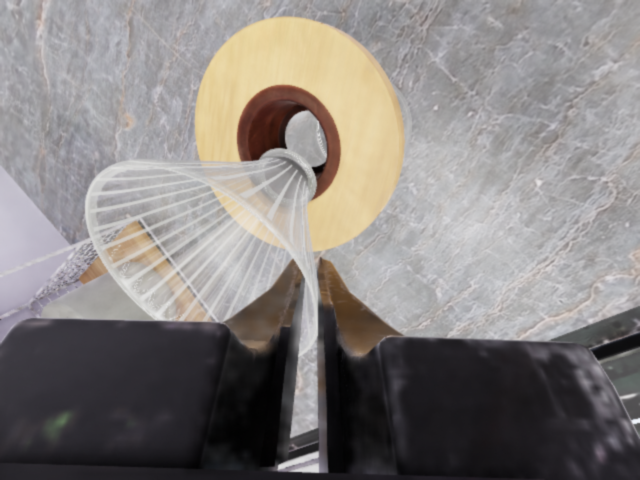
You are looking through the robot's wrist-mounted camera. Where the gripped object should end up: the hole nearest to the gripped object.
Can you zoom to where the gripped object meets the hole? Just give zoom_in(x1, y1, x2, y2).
zoom_in(110, 60, 400, 350)
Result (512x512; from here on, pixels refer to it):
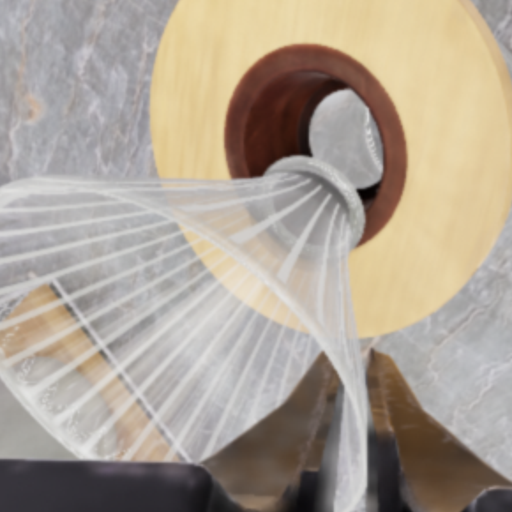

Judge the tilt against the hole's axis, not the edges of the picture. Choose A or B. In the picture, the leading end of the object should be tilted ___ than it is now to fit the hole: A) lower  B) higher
A

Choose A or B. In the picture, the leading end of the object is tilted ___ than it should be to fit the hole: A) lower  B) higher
B

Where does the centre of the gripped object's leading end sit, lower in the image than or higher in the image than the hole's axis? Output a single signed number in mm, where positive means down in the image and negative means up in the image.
+14.3

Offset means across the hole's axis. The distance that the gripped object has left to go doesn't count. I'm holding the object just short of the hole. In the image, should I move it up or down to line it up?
up

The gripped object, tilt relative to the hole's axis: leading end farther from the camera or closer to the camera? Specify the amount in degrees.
closer, 4°
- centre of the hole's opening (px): (310, 155)
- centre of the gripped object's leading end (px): (312, 207)
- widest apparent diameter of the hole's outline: 161 px
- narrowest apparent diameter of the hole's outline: 134 px
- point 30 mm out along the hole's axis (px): (255, 174)
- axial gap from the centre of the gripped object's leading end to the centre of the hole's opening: 8.5 mm
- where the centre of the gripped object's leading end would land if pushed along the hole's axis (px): (325, 201)
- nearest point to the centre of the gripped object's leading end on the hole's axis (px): (296, 160)
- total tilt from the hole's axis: 15°
